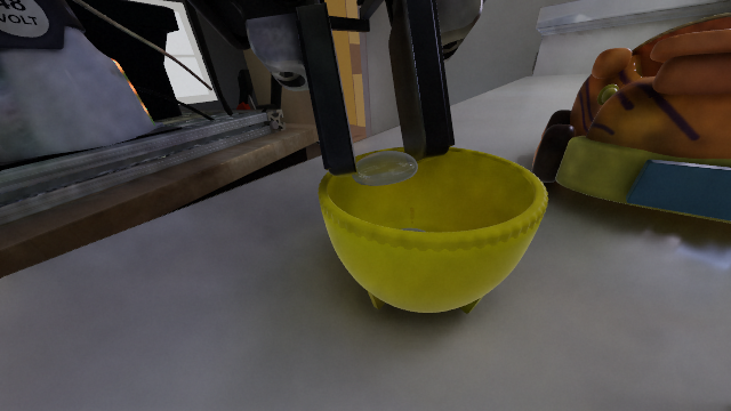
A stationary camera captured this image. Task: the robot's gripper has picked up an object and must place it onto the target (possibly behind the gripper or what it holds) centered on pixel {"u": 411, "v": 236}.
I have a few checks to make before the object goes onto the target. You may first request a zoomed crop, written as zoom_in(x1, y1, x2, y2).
zoom_in(310, 140, 480, 310)
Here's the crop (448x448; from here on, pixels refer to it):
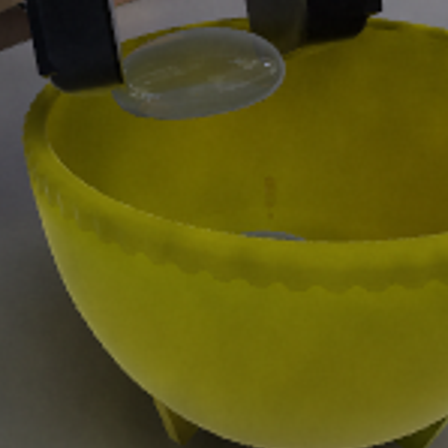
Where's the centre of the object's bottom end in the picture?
(198, 100)
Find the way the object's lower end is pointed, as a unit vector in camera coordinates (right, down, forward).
[0.15, 0.93, 0.33]
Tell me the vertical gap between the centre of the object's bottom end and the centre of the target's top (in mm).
24.0
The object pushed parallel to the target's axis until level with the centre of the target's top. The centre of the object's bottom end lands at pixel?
(204, 270)
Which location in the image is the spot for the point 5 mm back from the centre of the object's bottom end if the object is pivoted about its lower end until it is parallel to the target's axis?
(196, 56)
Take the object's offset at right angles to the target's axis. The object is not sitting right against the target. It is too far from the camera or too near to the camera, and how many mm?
Too near to the camera, by 3.9 mm.
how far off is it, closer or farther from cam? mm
closer, 3.9 mm
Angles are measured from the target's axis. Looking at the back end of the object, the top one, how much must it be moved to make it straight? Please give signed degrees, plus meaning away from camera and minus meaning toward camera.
-10°
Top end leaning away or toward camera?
away
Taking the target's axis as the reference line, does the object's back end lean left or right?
Left
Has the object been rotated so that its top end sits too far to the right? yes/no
no
